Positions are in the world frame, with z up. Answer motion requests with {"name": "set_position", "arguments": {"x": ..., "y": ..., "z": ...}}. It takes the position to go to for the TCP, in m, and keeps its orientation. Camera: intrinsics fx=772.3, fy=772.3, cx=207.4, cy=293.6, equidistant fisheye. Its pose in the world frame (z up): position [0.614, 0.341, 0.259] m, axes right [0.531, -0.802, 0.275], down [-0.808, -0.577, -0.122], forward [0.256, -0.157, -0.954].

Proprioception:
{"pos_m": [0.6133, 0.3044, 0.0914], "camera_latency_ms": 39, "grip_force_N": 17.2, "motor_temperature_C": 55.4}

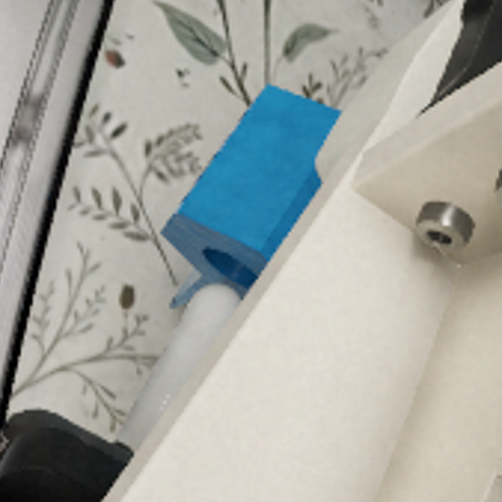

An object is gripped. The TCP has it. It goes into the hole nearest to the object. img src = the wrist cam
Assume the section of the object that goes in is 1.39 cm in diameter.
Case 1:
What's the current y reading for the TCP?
0.3044 m
